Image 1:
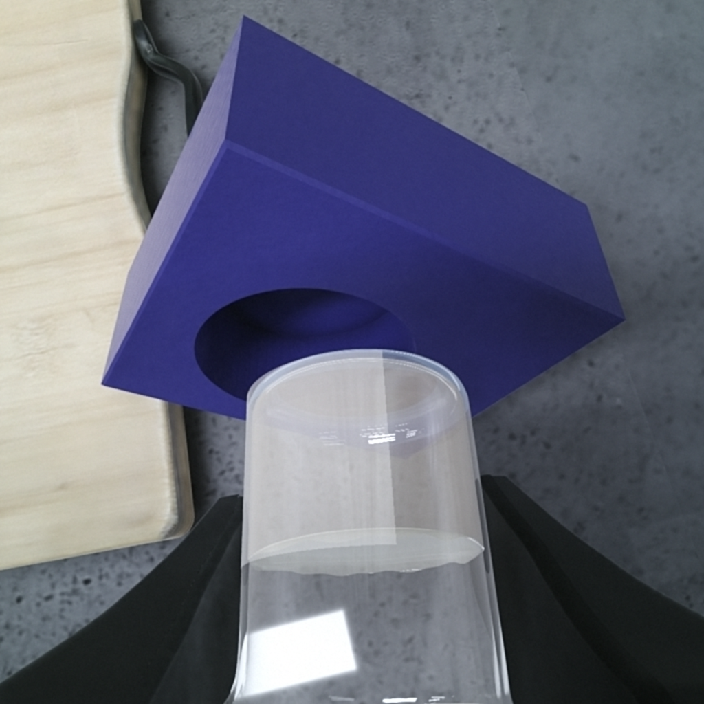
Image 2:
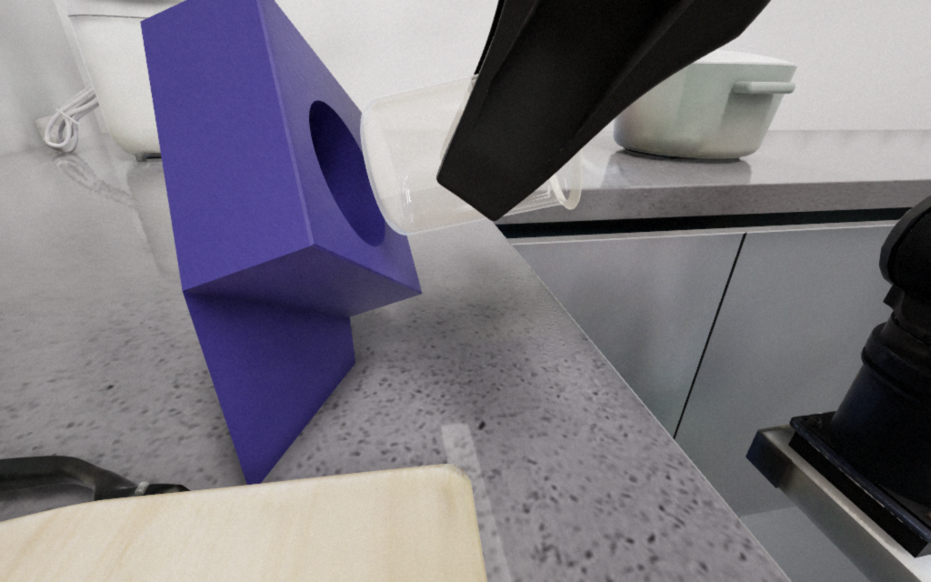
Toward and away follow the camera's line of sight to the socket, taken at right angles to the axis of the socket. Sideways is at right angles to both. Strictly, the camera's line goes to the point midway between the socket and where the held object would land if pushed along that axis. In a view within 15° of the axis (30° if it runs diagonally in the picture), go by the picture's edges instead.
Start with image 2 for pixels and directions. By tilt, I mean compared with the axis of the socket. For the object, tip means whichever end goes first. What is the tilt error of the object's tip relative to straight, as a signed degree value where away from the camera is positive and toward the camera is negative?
-1.5°
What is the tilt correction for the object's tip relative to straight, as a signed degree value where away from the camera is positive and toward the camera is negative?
+1.5°
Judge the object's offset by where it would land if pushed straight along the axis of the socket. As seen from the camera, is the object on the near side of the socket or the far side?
far
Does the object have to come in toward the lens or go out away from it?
in
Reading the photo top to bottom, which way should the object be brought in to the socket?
Toward the top
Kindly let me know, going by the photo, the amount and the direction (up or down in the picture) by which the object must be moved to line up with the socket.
Up, 1.8 mm
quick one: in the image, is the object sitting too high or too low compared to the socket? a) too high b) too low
b
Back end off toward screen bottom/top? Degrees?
Toward screen bottom, 7.5°
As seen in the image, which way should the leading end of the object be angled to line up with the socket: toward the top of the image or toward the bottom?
bottom
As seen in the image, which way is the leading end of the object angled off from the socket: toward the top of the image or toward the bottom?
top
